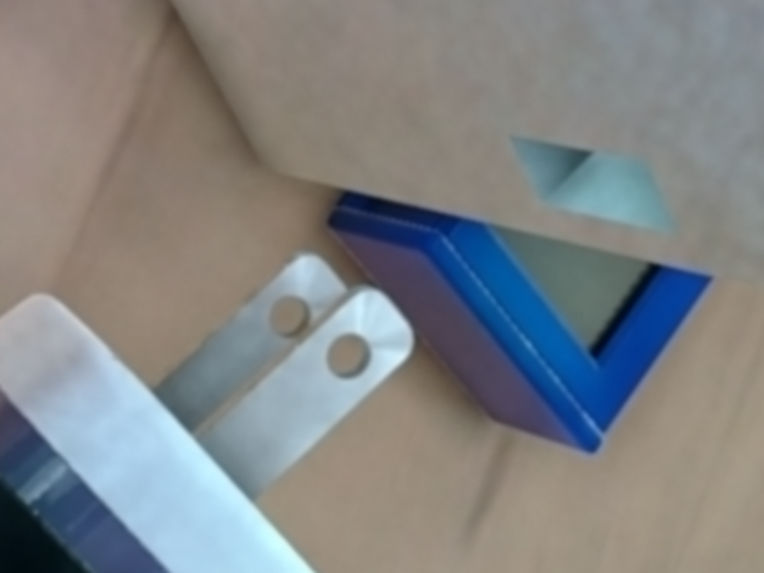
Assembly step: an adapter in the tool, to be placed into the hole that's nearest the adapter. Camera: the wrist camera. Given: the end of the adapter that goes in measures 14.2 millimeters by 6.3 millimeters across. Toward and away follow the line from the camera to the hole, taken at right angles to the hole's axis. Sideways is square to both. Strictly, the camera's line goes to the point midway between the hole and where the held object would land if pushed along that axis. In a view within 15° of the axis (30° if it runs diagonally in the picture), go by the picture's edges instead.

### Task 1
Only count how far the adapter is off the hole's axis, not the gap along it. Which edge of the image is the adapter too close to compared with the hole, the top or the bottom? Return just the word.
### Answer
top
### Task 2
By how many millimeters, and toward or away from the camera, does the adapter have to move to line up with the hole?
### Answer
0.9 mm toward the camera.
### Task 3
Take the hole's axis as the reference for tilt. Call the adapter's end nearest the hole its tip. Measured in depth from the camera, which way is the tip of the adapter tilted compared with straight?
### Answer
Toward the camera
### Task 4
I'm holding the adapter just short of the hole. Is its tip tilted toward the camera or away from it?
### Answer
Toward the camera.
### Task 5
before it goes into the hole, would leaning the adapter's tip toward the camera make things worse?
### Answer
yes
